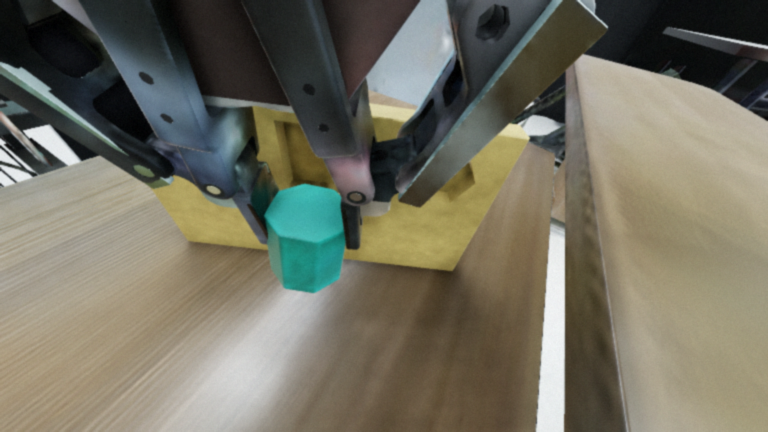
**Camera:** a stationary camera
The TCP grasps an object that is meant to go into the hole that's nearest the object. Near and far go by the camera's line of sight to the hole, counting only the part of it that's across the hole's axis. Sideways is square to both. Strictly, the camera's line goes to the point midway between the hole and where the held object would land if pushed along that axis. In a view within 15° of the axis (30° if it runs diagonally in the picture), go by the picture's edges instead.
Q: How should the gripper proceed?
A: Swing the object's tail end 3° further from the camera, pivoting on its leading end. Roll it 5° anticlockwise, as seen from its tail end. Move the object 12 mm to the left and 18 mm nearer to the camera. Then push it straight in.
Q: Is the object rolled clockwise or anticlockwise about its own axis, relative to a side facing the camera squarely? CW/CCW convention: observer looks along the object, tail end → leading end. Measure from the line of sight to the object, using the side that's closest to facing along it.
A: anticlockwise
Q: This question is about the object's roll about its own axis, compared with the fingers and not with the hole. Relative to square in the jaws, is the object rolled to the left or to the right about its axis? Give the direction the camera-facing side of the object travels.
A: right
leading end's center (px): x=318, y=214
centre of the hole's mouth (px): x=316, y=162
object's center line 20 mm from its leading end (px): x=308, y=240
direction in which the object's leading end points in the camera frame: [0.05, -0.67, 0.74]
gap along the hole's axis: 20 mm
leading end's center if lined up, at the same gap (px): x=306, y=184
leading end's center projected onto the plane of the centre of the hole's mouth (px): x=326, y=192
